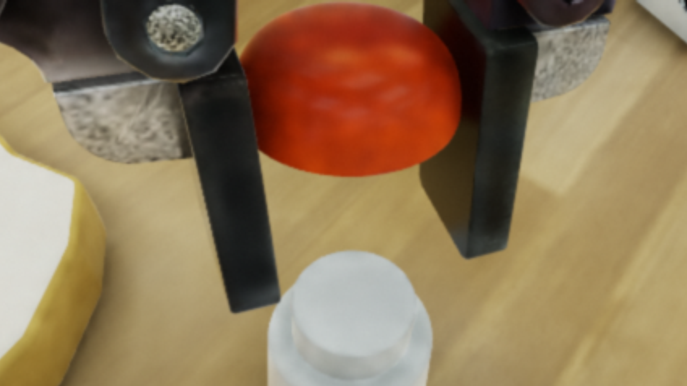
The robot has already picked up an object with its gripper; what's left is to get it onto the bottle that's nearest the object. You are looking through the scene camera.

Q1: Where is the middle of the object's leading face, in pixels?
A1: [351, 111]
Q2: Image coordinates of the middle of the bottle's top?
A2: [354, 299]
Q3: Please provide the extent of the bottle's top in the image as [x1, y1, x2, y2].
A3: [291, 249, 415, 354]
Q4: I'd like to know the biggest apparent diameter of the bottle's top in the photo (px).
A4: 125
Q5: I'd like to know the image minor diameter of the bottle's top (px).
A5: 105
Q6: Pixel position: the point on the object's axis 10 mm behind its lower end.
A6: [348, 44]
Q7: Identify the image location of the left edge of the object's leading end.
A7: [238, 108]
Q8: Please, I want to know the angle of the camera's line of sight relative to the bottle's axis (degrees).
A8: 31
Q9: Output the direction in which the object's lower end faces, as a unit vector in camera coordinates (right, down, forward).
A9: [-0.09, 0.69, 0.72]
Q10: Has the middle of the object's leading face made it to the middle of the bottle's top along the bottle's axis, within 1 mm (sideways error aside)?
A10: No
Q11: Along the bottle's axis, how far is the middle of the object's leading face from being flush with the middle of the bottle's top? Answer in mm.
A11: 39.5 mm
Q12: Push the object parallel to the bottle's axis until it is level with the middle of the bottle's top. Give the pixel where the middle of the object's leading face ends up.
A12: [343, 270]
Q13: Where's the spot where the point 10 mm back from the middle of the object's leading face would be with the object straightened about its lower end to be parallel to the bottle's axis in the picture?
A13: [354, 54]
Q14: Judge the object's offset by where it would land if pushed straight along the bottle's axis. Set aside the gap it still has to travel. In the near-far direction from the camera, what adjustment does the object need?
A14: Move it nearer the camera.
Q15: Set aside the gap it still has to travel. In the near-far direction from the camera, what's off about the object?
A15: It's too far from the camera.
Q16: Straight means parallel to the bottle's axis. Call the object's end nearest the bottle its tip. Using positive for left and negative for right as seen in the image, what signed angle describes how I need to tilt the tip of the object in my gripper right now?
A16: 5°
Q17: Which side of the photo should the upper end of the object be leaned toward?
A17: The right.
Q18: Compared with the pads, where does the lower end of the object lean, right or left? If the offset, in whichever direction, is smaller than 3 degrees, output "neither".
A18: neither
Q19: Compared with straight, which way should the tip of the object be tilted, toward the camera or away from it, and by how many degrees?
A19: Away from the camera, 12°
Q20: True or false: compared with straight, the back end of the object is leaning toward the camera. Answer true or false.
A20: false
